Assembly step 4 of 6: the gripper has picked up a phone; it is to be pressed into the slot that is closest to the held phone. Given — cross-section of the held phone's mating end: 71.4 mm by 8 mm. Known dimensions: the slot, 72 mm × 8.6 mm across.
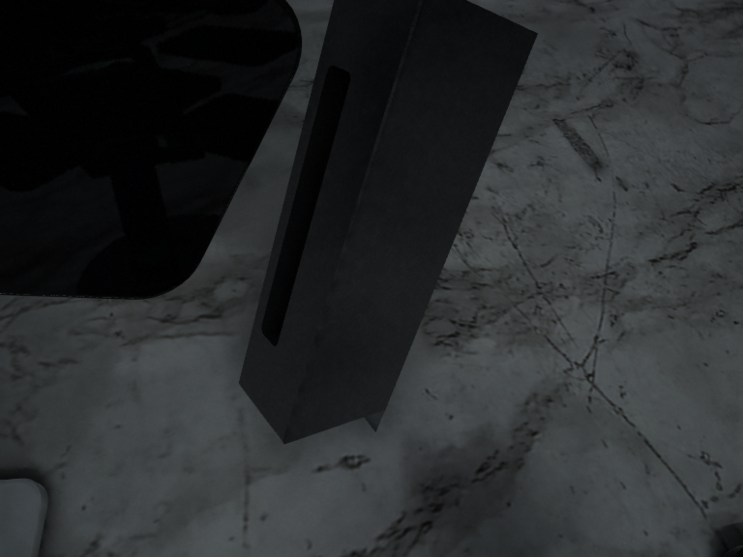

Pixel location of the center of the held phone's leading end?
(238, 169)
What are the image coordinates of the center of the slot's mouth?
(300, 219)
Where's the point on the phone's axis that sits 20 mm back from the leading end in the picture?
(152, 145)
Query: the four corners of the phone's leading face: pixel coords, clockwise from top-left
(290, 38), (309, 52), (193, 283), (180, 263)
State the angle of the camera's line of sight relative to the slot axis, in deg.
54
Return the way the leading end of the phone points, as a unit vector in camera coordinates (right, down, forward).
[0.63, 0.07, 0.77]
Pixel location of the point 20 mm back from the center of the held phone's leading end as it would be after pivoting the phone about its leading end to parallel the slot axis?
(146, 162)
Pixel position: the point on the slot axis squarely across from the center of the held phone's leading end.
(240, 219)
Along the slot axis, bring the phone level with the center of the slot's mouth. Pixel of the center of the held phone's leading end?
(298, 173)
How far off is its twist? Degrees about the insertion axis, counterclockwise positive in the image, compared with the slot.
-8
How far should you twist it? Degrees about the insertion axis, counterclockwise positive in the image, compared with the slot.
+8
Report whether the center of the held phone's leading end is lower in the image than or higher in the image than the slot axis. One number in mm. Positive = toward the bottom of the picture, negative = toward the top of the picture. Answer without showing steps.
-11
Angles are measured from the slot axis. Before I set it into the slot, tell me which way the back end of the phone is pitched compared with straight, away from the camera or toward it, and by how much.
Toward the camera by 7°
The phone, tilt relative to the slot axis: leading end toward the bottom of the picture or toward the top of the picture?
down
